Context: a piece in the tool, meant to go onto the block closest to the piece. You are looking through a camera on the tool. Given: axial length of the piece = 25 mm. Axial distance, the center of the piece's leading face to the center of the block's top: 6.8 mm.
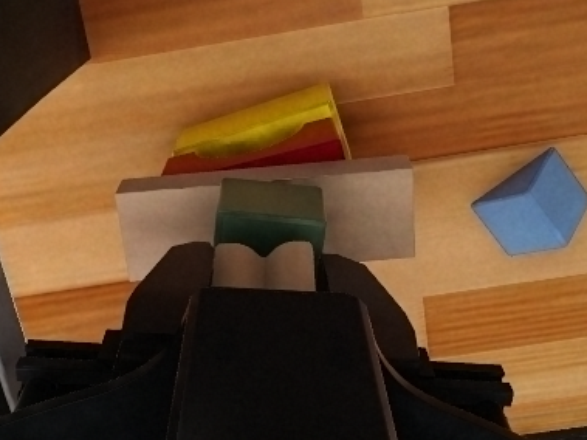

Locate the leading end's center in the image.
[265, 276]
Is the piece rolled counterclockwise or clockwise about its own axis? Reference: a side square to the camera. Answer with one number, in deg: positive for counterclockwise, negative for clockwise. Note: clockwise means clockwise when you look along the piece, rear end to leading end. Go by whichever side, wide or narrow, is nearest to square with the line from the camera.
2
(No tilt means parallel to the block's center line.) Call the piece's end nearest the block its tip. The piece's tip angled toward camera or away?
toward
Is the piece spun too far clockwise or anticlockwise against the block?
anticlockwise
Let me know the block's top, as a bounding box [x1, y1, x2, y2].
[206, 210, 326, 319]
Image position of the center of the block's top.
[265, 266]
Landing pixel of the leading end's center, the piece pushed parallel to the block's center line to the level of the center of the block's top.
[265, 265]
